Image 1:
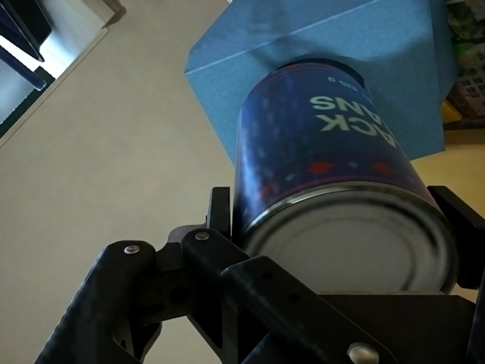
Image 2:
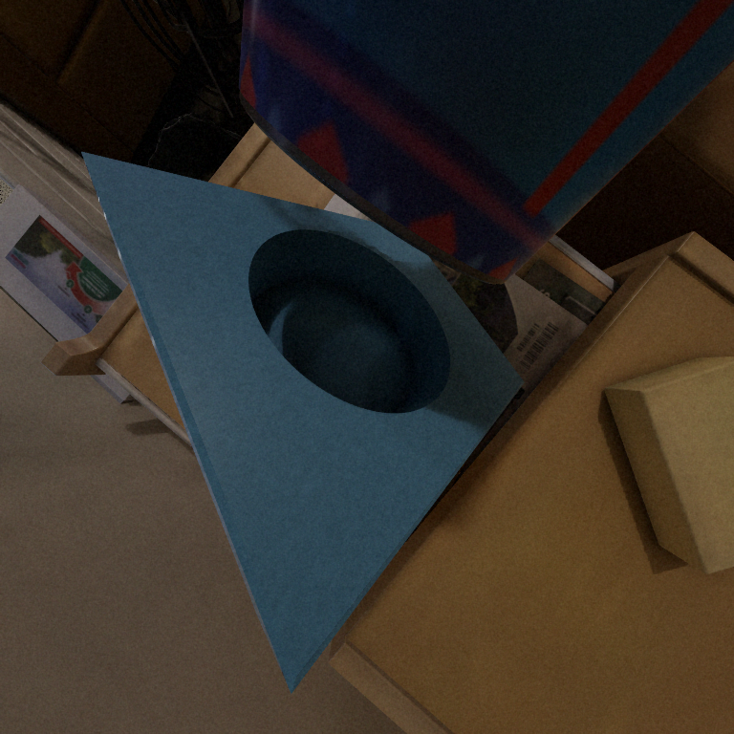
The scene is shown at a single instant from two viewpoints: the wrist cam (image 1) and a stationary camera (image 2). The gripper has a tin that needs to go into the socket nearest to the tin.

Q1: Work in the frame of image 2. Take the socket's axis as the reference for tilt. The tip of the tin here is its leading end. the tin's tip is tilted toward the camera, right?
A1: yes

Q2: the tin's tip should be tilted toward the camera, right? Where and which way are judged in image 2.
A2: no

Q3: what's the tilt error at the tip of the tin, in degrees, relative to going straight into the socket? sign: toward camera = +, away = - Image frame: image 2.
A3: +7°

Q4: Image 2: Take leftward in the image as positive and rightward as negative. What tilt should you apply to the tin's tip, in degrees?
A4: 5°

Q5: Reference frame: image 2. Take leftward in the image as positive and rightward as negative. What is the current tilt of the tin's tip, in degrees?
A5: -5°

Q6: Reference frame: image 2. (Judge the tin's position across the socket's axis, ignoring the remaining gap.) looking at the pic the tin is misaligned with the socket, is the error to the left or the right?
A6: to the left

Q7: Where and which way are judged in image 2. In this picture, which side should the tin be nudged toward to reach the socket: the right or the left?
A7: It should be nudged toward the right.

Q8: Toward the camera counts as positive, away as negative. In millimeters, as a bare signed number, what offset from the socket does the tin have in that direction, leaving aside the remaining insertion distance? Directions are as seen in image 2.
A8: -5.7
